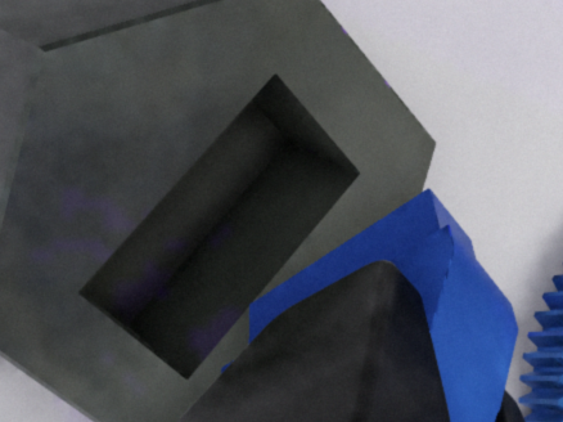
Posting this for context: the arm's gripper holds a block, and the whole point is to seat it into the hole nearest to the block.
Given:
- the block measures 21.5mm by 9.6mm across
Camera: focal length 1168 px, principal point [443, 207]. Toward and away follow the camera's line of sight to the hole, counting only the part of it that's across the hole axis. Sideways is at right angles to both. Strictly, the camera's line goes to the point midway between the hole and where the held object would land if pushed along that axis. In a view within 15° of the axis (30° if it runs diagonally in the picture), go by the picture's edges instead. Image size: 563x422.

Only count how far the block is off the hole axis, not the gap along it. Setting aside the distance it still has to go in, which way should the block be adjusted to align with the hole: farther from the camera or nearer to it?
Nearer
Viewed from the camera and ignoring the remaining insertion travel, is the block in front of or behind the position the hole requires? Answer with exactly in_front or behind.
behind
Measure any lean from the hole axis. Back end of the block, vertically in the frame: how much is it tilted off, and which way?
28°, down
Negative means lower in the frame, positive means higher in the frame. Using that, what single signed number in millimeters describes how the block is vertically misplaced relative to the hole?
+2.4 mm
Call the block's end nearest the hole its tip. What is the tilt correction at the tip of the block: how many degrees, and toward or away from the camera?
16° toward the camera
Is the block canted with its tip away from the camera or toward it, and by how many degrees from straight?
Tip away from the camera, 16°
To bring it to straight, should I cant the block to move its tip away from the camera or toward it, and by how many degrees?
Tip toward the camera, 16°
